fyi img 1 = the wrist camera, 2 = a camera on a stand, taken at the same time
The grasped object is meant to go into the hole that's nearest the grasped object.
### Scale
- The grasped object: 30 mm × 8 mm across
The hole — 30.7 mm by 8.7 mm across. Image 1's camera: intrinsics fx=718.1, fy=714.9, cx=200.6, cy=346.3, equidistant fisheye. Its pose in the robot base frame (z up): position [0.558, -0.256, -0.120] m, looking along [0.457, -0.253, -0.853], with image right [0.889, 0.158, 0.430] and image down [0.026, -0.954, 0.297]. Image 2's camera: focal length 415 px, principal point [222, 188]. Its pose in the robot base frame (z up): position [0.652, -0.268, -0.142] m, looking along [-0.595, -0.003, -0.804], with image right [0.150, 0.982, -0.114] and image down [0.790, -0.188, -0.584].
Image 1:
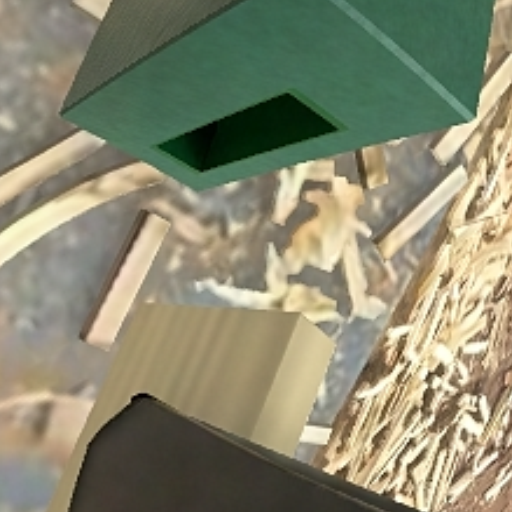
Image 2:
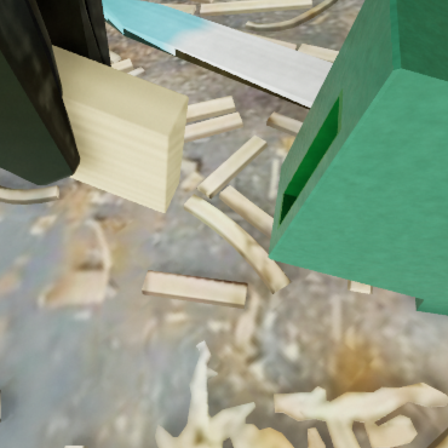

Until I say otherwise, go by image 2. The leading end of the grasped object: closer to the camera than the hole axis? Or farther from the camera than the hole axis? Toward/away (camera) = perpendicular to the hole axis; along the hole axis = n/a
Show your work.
Image 2: leading end at [175, 164], hole at [305, 169]
Image 1: leading end at [230, 320], hole at [237, 137]
Let g be the gap along the axis, d the offset away from image 2's camera, and s the offset downward in image 2
s ≈ 5.4 mm
In image 2 it looks 21.8 mm out along the axis: 0.98 g + 0.21 d - 0.01 s = 21.8
In image 1 it looks 6.6 mm across the axis (right is positive): -0.92 d + 0.4 s = 6.6
Solving: g = 23.3 mm, d = -4.8 mm
Final answer: closer

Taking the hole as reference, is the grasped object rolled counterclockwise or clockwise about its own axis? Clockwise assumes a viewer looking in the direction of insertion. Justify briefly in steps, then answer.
Across its leading end, its midline runs from [166, 183] to [183, 146]
Matched to the hole, that would run from [166, 182] to [183, 148]
So it's rolled about 8° clockwise
Final answer: clockwise

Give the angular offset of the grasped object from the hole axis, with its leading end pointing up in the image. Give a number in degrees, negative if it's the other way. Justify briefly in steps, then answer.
Leading end at [175, 164]
10 mm back along its center line: [122, 144]
If it were straight, that would be at [120, 149]
The difference has a component of 5.7 px up in the image
At about 5.7 px/mm, that's 5.7 / 5.7 = 1.0 mm
Its rear end leans asin(1.0 / 10) = 6° that way, so its leading end points down in the image
Final answer: -6

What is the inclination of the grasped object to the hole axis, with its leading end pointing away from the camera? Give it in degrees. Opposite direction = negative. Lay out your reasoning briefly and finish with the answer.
If it were straight, the grasped object would be seen about 95° from end-on
It's seen about 98° from end-on
Its rear end leans 98 - 95 = 3° farther from the camera, so its leading end points closer to the camera
Final answer: -3

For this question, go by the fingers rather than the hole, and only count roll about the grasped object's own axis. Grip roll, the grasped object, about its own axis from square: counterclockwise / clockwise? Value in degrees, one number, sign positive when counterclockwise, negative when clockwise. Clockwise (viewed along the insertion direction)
-7
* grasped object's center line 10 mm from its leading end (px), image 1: [199, 390]
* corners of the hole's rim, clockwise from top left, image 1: [154, 146], [287, 91], [340, 130], [200, 172]
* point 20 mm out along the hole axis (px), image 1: [191, 273]
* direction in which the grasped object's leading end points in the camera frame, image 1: [0.39, -0.89, 0.24]
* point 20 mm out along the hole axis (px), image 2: [203, 141]
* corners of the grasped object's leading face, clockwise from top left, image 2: [189, 95], [179, 181], [165, 214], [168, 138]
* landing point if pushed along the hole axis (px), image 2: [303, 198]
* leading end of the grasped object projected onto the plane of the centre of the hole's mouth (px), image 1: [280, 162]

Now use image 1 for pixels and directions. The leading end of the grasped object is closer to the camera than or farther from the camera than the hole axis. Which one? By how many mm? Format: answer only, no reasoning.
farther, 3.2 mm

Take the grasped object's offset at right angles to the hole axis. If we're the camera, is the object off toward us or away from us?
away from us
